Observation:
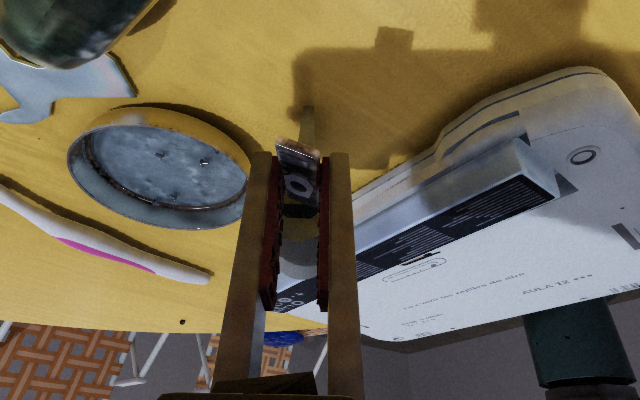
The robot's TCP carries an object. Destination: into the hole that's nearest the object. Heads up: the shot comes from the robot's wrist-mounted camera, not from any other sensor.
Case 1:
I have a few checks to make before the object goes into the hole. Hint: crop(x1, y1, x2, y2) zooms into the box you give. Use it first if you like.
crop(210, 70, 400, 260)
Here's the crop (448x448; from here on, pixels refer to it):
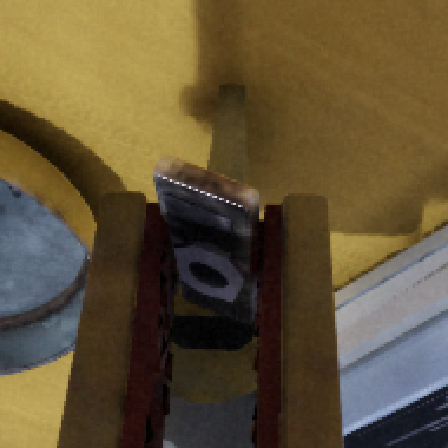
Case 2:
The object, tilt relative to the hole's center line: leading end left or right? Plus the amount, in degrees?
1° right
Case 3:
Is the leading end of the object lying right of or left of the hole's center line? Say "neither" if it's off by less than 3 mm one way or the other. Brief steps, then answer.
Leading end at x=219, y=305, hole at x=210, y=332
Gap along the axis ≈ 7.5 mm
Pushed straight in, it lands at x=221, y=333
Its miss has a component of 10.6 px right
Scale that way ≈ 6.59 px/mm
Offset = 10.6 / 6.59 = 1.6 mm
So: neither
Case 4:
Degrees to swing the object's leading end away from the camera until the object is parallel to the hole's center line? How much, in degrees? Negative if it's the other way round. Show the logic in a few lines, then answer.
If it were straight, the object would be seen about 34° from end-on
It's seen about 21° from end-on
Its rear end leans 34 - 21 = 13° closer to the camera, so its leading end points farther from the camera
So: -13
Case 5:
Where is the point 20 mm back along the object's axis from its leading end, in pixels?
x=213, y=248
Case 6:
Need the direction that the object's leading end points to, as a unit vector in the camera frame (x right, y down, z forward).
[0.00, 0.35, 0.94]
